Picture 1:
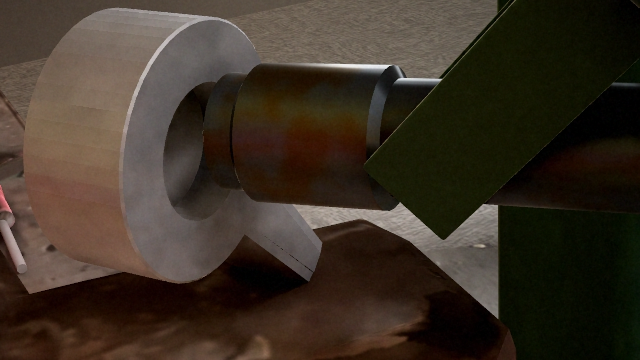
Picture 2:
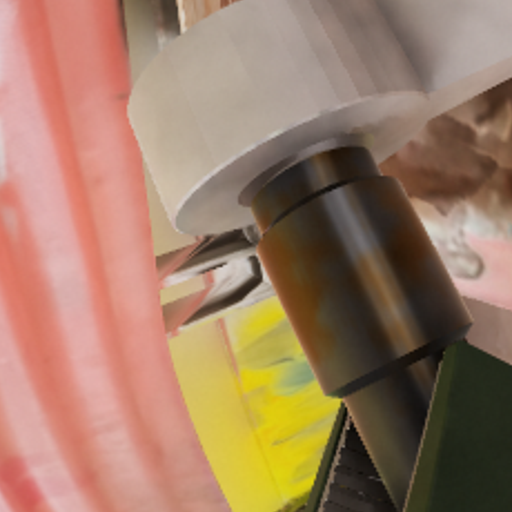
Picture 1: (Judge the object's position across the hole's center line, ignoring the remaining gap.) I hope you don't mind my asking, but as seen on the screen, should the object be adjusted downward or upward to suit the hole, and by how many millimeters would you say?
Downward, 6 mm

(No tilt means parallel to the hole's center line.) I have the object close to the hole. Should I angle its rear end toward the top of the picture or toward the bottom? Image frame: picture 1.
Bottom

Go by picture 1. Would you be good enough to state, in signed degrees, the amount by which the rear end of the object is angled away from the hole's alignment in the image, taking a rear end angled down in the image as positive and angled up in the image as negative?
-6°

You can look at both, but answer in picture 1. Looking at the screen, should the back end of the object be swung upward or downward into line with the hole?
downward

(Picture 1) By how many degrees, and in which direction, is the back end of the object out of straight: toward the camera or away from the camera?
4°, away from the camera

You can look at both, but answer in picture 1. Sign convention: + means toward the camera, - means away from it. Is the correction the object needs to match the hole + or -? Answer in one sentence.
The correction is +.
